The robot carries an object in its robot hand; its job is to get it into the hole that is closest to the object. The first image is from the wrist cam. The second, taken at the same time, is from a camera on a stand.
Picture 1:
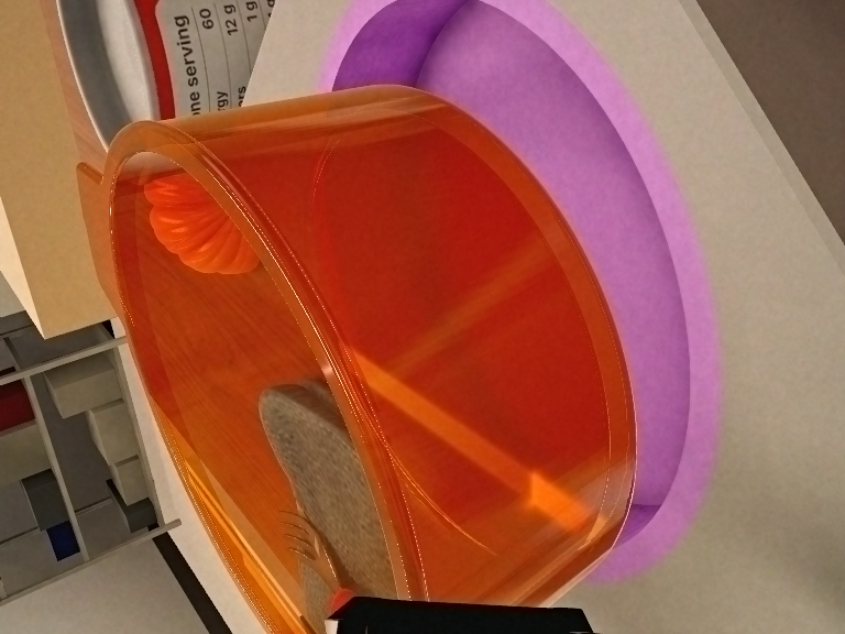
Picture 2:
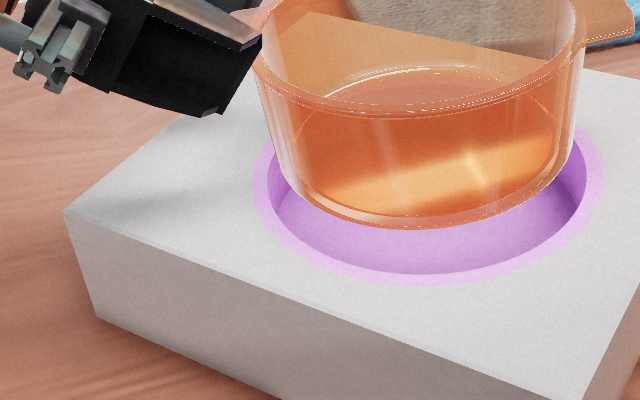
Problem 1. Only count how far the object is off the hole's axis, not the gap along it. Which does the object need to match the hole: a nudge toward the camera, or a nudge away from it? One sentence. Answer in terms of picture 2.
It needs a nudge toward the camera.
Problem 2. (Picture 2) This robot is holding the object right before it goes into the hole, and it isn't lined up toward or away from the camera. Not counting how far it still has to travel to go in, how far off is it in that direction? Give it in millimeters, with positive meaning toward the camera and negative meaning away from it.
-9.8 mm
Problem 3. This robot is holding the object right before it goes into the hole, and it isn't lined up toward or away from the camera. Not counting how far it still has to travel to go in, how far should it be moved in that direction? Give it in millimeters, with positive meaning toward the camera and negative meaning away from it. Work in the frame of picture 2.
+9.8 mm
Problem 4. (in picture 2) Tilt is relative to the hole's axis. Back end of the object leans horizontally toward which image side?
Left
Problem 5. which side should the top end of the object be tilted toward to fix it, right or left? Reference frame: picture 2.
right
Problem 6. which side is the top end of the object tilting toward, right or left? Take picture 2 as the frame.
left
